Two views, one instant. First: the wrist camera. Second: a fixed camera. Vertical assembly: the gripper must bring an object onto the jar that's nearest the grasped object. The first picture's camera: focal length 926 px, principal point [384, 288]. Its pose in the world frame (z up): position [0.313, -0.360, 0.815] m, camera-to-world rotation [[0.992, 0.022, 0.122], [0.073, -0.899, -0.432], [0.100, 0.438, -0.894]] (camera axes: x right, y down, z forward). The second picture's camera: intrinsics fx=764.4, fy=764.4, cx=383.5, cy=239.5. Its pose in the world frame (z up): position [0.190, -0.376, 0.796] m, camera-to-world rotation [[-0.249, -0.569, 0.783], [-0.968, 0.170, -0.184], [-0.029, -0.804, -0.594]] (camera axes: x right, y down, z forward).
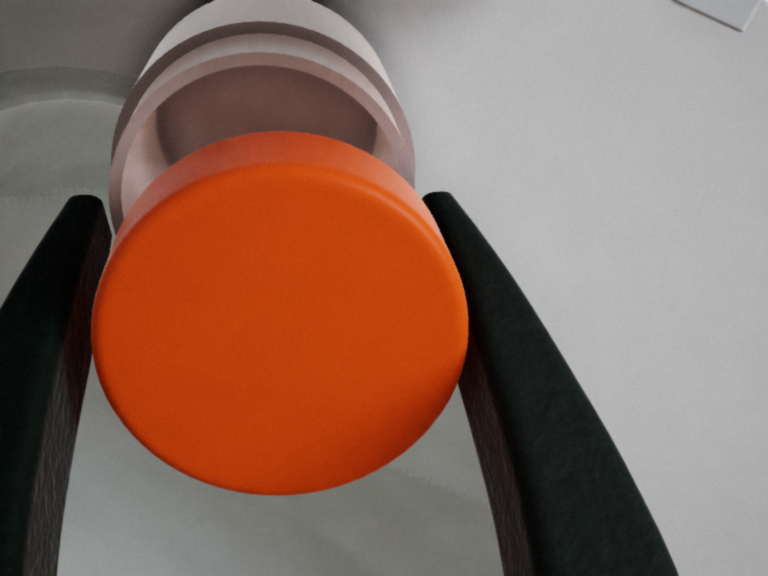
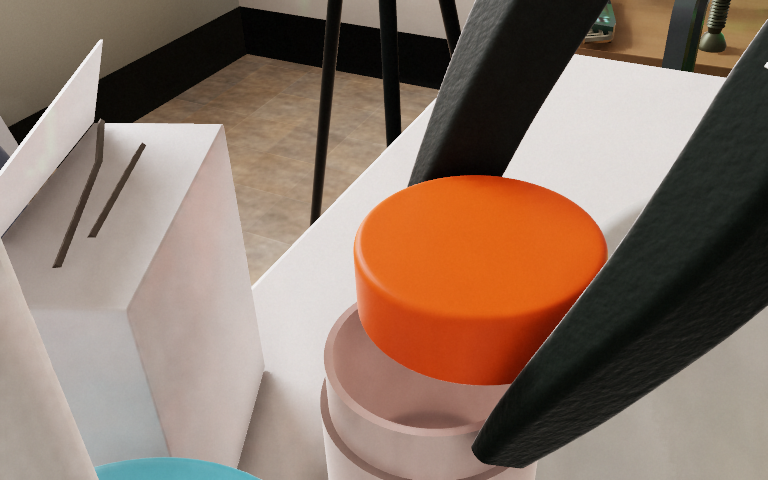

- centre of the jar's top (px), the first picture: [264, 205]
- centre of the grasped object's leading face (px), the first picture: [282, 295]
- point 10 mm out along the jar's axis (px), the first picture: [263, 228]
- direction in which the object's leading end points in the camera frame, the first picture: [-0.12, -0.43, 0.89]
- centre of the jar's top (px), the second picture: [432, 349]
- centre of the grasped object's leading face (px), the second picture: [476, 298]
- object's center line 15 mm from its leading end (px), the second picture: [478, 246]
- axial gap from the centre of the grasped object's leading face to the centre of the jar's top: 10.1 mm
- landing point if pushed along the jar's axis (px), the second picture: [474, 331]
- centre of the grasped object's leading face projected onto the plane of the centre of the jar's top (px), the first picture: [282, 269]

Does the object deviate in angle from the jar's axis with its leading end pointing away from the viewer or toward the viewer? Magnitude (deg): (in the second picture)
toward, 0.8°

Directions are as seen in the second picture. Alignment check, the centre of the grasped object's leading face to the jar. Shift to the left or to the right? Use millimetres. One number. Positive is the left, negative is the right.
9.8

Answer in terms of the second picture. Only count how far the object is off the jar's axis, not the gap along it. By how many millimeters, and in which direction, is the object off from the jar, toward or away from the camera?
7.0 mm away from the camera

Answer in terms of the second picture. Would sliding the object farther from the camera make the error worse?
Yes

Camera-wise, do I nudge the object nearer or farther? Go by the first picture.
nearer

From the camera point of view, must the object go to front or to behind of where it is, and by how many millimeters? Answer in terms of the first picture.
To front, 11.6 mm
